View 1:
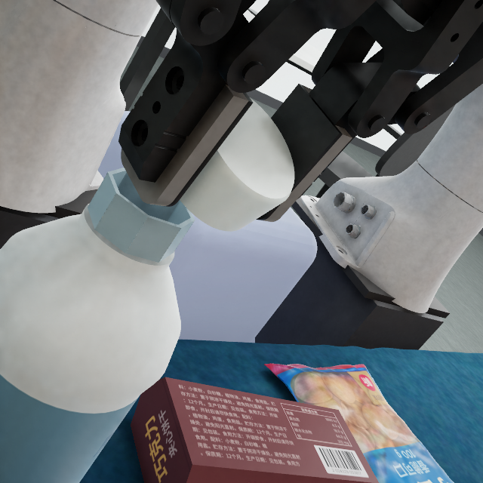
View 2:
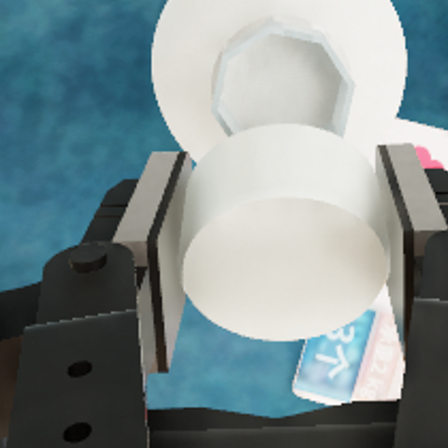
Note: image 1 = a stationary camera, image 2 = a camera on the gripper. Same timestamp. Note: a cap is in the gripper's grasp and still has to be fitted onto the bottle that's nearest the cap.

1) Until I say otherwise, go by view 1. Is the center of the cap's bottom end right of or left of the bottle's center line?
Right
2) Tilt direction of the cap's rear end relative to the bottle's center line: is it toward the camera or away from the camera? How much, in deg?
19° toward
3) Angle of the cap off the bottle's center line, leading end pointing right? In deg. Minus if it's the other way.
-17
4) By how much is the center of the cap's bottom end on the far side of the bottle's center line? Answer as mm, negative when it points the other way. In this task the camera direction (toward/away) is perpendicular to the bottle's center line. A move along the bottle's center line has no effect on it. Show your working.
Leading end at (208, 174), bottle at (152, 196)
Gap along the axis ≈ 19.8 mm
Pushed straight on, it lands at (174, 227)
Its miss has a component of 14.9 px toward the camera
Scale that way ≈ 1.3 px/mm
Offset = 14.9 / 1.3 = 11.5 mm
Answer: -11.5
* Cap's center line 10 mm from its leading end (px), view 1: (233, 156)
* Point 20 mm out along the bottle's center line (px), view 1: (184, 143)
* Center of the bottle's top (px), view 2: (282, 98)
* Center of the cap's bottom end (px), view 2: (283, 201)
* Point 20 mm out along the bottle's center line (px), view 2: (284, 118)
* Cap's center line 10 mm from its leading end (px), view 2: (284, 241)
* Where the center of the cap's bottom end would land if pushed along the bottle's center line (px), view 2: (281, 171)
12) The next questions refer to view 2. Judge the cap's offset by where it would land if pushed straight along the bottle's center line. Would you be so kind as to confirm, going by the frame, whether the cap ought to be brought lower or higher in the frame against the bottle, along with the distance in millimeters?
Higher, 15.6 mm
